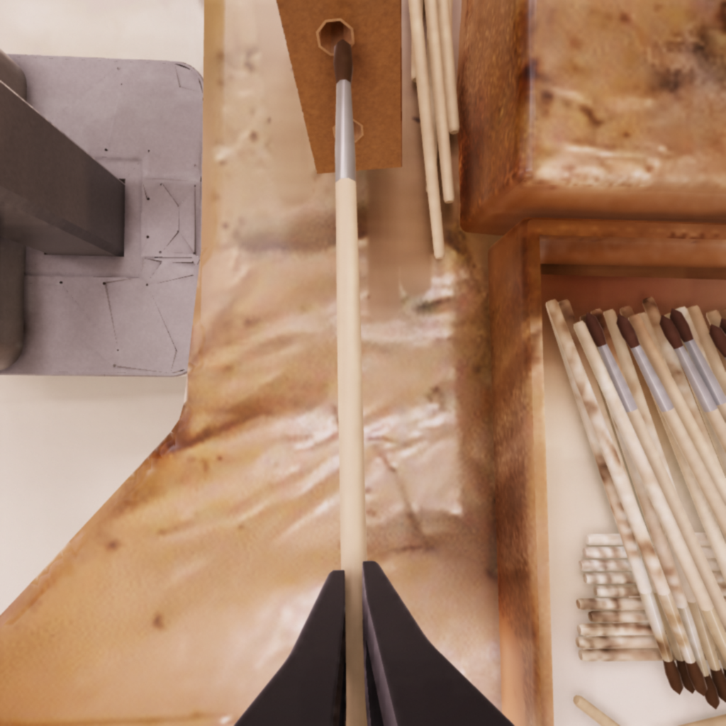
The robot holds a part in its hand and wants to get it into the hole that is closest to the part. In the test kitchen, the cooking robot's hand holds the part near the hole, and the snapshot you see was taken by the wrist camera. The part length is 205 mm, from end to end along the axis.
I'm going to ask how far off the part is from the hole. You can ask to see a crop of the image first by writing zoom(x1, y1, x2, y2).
zoom(270, 0, 390, 120)
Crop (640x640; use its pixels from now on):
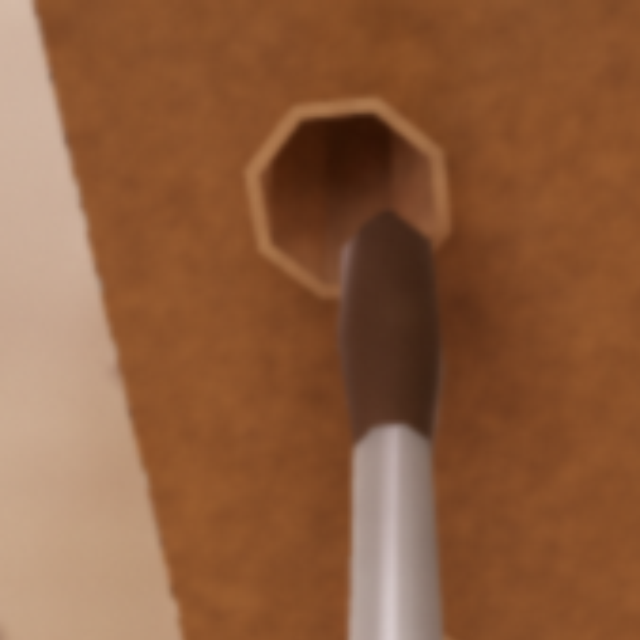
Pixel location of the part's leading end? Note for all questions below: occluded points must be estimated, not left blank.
(388, 207)
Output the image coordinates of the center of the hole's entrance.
(349, 201)
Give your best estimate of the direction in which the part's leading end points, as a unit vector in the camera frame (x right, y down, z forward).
[-0.03, -0.96, 0.27]
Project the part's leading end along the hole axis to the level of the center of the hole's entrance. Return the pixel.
(387, 191)
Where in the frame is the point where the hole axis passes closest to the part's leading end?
(349, 217)
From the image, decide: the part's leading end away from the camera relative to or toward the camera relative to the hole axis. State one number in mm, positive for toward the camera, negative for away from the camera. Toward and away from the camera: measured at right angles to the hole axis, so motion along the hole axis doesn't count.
0.6
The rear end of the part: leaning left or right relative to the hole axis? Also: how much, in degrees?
0 degrees
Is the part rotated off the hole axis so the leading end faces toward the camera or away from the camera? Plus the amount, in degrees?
toward, 5 degrees
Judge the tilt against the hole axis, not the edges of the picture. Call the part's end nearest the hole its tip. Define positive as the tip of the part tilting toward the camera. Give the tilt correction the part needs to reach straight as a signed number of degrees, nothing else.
-5
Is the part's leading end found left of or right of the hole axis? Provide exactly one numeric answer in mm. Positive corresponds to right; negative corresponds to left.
2.3
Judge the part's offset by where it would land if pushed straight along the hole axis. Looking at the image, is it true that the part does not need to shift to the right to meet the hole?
Yes
